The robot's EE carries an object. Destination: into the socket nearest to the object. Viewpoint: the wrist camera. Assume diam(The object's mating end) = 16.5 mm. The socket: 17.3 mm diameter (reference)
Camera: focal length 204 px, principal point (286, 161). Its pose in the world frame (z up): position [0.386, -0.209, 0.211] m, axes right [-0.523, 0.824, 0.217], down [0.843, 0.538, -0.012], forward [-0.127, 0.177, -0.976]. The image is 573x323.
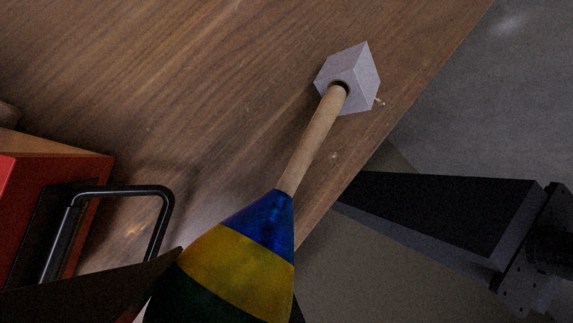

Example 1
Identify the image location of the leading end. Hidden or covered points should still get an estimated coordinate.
(338, 91)

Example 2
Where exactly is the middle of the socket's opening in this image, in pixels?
(338, 89)

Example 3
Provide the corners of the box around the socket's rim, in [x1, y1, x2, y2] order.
[328, 80, 348, 98]

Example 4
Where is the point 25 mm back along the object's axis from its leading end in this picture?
(327, 111)

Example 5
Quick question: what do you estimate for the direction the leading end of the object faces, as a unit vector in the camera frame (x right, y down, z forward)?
[0.45, -0.77, 0.46]

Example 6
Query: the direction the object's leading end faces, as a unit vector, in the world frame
[-0.94, 0.03, -0.34]

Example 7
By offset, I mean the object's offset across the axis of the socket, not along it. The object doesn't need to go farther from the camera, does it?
Yes, it does.

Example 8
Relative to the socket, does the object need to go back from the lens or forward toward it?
Back from the lens, 4.4 mm.

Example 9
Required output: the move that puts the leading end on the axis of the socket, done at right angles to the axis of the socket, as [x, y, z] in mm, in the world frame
[1.5, 1.0, -4.1]

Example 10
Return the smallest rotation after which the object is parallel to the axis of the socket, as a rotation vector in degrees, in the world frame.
[-1, 0, 2]

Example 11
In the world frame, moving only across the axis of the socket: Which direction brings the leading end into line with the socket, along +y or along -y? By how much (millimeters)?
1.0 mm +y

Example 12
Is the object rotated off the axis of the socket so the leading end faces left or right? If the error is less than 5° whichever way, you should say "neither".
neither

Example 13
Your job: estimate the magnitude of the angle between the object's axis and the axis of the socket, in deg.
2
